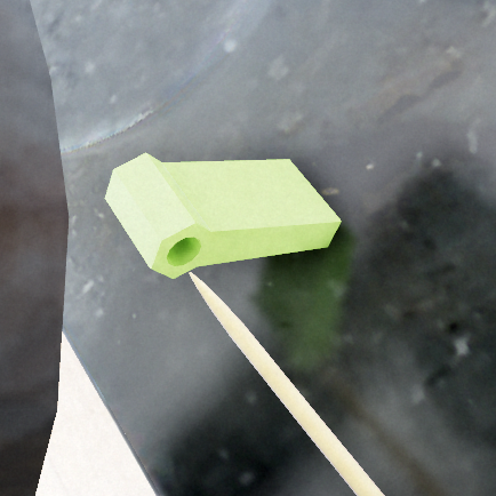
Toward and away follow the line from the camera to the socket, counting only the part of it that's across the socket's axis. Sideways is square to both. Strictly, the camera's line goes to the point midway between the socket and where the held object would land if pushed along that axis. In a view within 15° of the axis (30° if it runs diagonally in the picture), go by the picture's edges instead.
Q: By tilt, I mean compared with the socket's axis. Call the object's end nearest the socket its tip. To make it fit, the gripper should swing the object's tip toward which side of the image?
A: Right

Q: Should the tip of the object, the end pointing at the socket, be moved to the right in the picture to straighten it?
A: Yes

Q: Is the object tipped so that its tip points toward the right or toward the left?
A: Its tip points toward the left.

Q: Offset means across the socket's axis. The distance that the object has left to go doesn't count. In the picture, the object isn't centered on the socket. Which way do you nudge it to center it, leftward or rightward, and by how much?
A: Rightward, 2 mm

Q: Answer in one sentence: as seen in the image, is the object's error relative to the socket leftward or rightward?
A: Its error is leftward.

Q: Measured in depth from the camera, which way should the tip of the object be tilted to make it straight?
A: Toward the camera
